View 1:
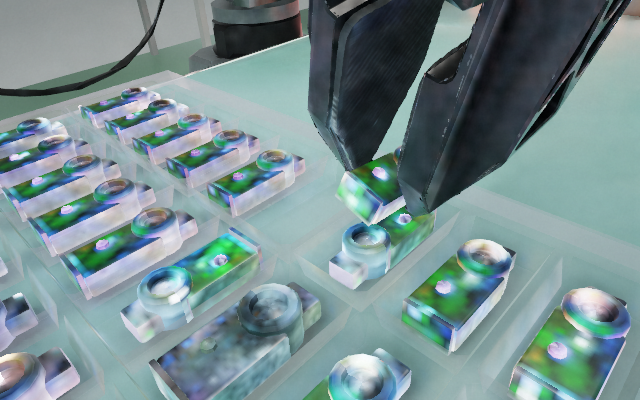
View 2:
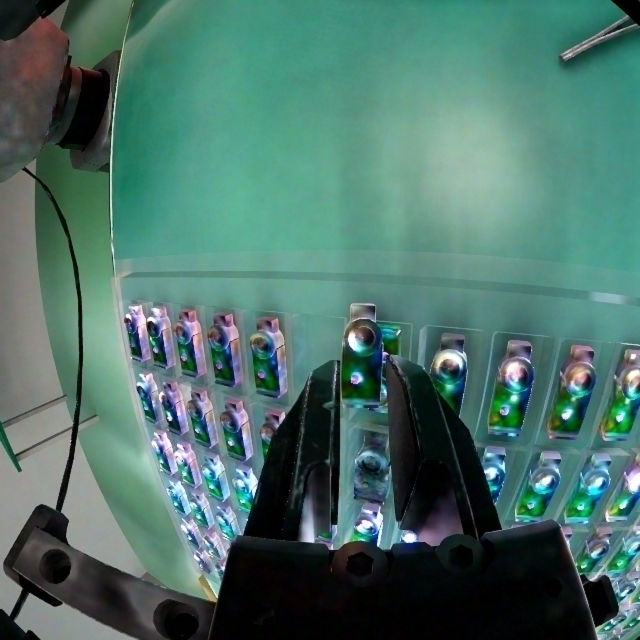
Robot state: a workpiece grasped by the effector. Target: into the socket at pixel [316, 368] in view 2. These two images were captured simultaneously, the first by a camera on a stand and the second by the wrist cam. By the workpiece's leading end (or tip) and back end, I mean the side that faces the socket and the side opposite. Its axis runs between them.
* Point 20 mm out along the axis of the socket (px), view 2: (291, 390)
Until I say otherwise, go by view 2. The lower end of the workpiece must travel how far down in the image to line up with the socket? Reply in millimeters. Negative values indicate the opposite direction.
10.6
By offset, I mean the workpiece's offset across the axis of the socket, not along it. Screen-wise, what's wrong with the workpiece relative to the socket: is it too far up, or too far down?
It's too far up on the screen.
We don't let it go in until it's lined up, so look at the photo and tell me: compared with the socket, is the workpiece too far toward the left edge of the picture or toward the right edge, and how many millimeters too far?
Toward the right edge, 18.4 mm
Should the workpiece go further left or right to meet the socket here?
left
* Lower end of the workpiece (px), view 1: (389, 189)
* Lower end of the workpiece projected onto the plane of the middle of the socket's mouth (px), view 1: (388, 203)
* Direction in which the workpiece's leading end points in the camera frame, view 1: [-0.29, 0.70, 0.66]
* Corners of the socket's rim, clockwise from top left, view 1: (232, 213), (334, 156), (388, 178), (286, 247)
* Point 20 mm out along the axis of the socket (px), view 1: (309, 131)
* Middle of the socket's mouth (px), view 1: (313, 195)
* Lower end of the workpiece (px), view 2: (361, 352)
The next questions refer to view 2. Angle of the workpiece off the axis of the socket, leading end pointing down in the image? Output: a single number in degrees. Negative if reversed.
7.8
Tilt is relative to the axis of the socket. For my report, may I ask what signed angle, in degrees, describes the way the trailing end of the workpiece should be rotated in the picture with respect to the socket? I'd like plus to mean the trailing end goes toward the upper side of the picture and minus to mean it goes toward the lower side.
-7.8°
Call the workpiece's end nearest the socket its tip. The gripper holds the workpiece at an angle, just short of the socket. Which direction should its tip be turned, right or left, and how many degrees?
Right, 20.1 degrees
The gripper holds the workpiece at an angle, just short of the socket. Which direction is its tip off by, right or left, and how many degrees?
Left, 20.1 degrees
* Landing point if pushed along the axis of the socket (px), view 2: (365, 348)
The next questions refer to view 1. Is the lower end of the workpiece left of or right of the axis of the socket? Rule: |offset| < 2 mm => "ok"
Right
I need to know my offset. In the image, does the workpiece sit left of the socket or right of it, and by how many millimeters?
Right of it, 20.7 mm
